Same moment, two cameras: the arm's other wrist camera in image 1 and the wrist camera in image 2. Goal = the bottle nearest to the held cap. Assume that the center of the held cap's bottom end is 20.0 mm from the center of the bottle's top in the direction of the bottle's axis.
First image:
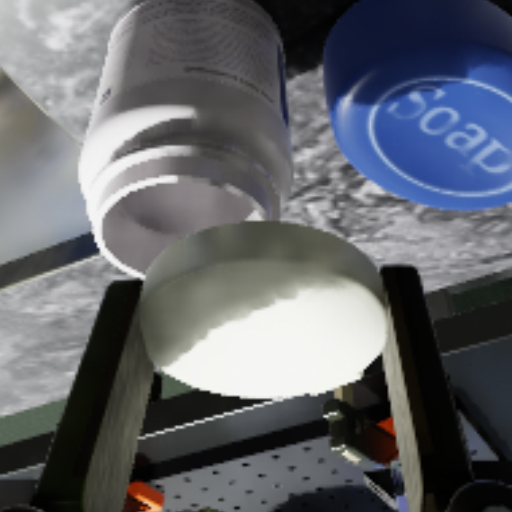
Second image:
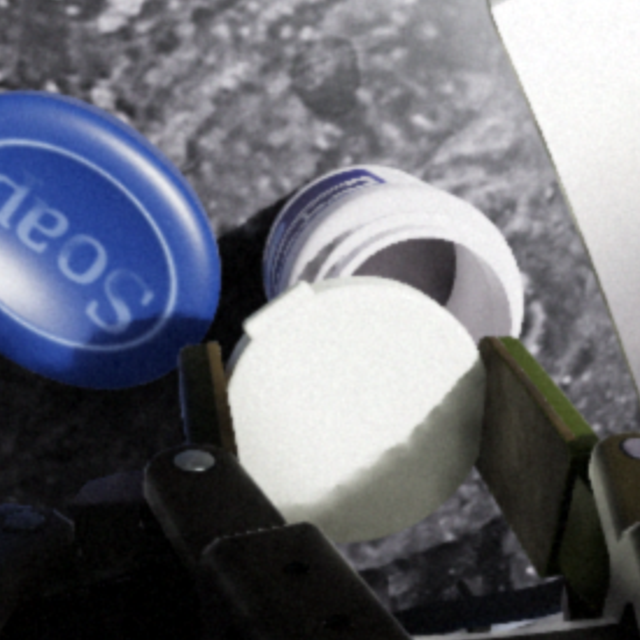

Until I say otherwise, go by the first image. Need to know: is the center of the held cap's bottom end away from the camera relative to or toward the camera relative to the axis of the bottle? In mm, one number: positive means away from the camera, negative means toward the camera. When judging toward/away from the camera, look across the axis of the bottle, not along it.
-8.7

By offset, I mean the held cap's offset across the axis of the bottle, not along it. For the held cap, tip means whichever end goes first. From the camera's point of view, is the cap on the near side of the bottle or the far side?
The near side.

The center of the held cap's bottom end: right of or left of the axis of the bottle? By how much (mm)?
Right, 15.6 mm

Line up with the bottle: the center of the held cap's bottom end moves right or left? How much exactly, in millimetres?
Left, 15.6 mm

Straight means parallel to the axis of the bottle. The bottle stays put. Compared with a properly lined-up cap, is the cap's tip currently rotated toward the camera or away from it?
The tip is rotated 2° away from the camera.
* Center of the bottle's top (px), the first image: [184, 235]
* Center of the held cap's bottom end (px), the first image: [263, 298]
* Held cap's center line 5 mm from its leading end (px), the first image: [262, 323]
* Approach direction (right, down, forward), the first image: [-0.04, -0.65, 0.76]
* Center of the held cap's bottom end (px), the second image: [350, 404]
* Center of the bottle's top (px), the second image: [422, 330]
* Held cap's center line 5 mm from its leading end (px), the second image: [356, 415]
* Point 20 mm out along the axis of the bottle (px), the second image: [450, 359]
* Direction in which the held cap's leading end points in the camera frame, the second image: [-0.03, -0.25, 0.97]
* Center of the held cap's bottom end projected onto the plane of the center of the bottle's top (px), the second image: [332, 370]
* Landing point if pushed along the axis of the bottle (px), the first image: [260, 210]

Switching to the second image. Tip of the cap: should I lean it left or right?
Right.
